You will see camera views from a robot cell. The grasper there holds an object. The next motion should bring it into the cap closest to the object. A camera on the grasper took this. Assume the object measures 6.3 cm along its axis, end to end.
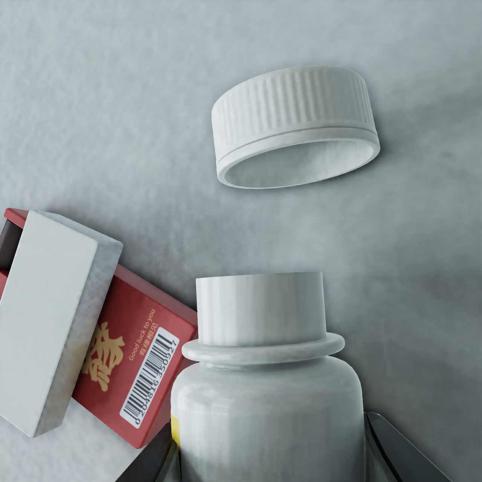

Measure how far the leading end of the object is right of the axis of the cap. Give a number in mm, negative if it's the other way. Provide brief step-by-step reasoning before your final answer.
Leading end at [258, 275], cap at [297, 167]
Gap along the axis ≈ 20.4 mm
Pushed straight in, it lands at [244, 176]
Its miss has a component of 54.2 px left
Scale that way ≈ 4.96 px/mm
Offset = 54.2 / 4.96 = 10.9 mm
Answer: -10.9
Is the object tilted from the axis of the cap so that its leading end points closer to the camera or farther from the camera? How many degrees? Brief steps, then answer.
Leading end at [258, 275]
30 mm back along its center line: [267, 431]
If it were straight, that would be at [281, 431]
The difference has a component of 1.2 px farther from the camera
At about 1.5 px/mm, that's 1.2 / 1.5 = 0.8 mm
Its back end leans asin(0.8 / 30) = 2° that way, so its leading end points closer to the camera
Answer: closer, 2 degrees
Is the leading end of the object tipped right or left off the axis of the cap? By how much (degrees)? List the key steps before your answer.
Leading end at [258, 275]
30 mm back along its center line: [267, 431]
If it were straight, that would be at [281, 431]
The difference has a component of 13.9 px left
At about 5.22 px/mm, that's 13.9 / 5.22 = 2.7 mm
Its back end leans asin(2.7 / 30) = 5° that way, so its leading end points right
Answer: right, 5 degrees
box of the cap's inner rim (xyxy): [224, 140, 373, 187]
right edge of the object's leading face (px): [321, 271]
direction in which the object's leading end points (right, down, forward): [-0.05, -0.99, 0.09]
